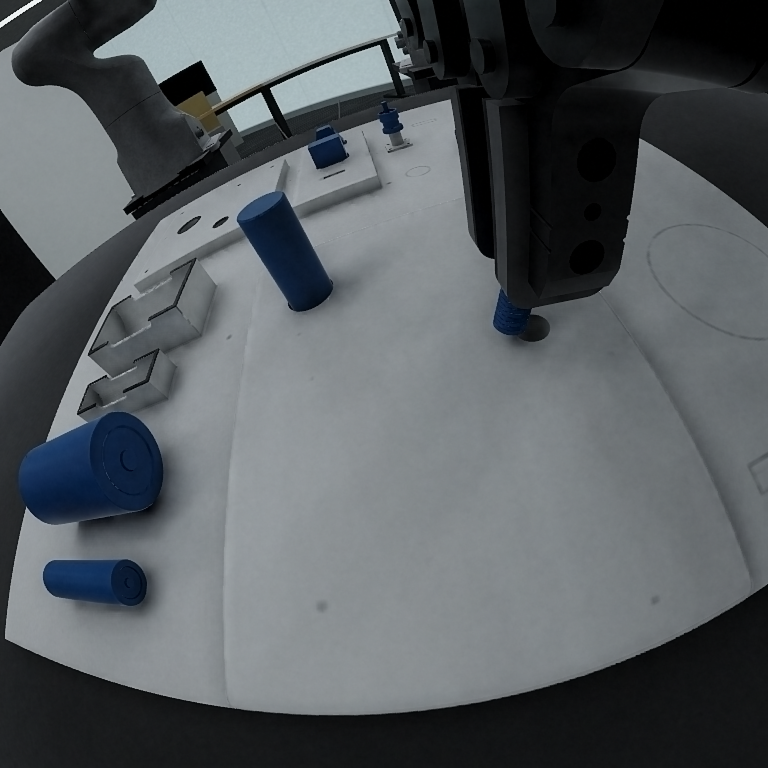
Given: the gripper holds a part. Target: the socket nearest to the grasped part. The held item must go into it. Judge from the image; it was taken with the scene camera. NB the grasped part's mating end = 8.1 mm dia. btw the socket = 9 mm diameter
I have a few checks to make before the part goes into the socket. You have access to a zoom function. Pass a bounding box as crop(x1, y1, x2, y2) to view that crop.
crop(440, 260, 580, 400)
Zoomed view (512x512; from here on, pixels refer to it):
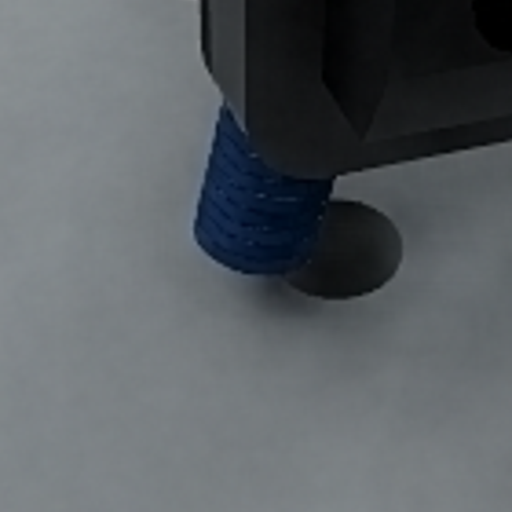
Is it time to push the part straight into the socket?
Not yet. Swing the part's upper end 16° left and 5° closer to the camera, pivoting on its bottom. Shift the part 5.5 mm right and 1.9 mm farther from the camera. Then guide it straight in.
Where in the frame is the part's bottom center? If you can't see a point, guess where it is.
(253, 235)
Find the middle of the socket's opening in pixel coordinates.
(336, 246)
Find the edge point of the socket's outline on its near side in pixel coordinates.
(340, 297)
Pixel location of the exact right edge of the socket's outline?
(401, 244)
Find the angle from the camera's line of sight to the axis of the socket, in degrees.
43°
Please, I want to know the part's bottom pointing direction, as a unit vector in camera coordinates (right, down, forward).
[0.02, 0.63, 0.78]
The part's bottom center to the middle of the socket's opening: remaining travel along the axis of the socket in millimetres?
3.4 mm
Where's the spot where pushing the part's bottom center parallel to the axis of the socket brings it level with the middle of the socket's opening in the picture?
(256, 270)
